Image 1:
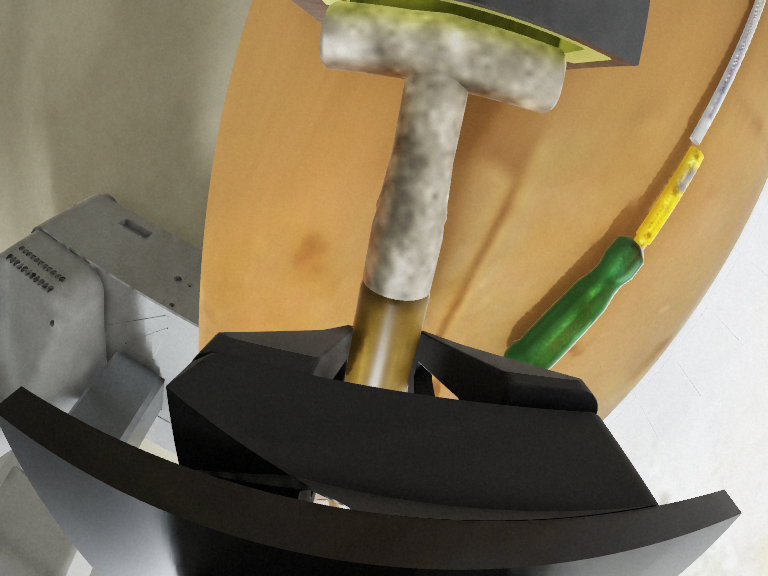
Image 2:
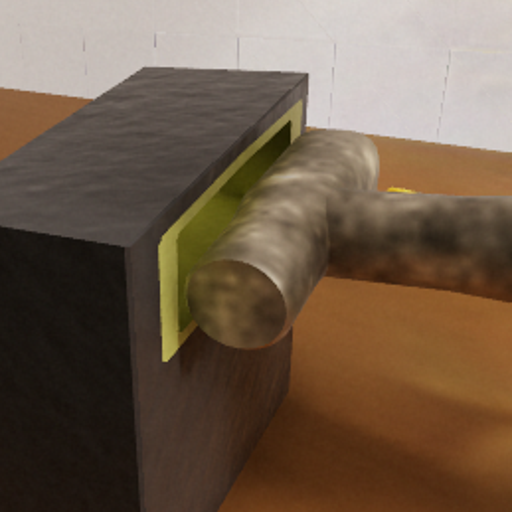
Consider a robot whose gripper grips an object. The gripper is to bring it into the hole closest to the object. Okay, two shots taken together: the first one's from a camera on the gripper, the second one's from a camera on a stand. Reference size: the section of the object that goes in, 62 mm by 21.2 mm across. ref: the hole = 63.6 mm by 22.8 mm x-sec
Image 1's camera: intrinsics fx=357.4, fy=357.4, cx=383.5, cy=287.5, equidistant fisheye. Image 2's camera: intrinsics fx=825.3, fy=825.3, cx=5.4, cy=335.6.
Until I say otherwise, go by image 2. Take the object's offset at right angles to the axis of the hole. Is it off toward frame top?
No
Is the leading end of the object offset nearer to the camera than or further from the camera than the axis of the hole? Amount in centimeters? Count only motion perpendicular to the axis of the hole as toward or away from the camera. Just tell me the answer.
nearer, 0.26 cm
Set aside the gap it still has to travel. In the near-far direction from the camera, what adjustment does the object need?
Move it farther from the camera.
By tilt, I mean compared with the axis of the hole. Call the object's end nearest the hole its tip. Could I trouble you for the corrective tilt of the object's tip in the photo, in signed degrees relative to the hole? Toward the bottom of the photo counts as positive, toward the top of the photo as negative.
-3°
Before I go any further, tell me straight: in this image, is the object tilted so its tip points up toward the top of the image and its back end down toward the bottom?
No
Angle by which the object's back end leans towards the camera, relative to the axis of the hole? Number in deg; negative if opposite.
1
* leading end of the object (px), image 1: (450, 16)
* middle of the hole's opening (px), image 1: (462, 16)
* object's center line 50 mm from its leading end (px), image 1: (416, 187)
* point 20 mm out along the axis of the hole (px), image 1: (447, 83)
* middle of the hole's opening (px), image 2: (240, 216)
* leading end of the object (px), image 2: (238, 224)
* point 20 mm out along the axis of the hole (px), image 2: (339, 230)
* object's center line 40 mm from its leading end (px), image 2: (454, 243)
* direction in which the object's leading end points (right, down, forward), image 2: [-0.82, -0.16, 0.55]
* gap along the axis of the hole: 0.07 cm
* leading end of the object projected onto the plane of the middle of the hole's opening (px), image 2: (235, 224)
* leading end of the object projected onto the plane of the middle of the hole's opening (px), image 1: (450, 14)
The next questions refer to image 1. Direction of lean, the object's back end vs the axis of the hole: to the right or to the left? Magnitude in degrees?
right, 1°
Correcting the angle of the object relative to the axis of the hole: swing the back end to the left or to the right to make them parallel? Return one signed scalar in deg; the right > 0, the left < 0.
-1
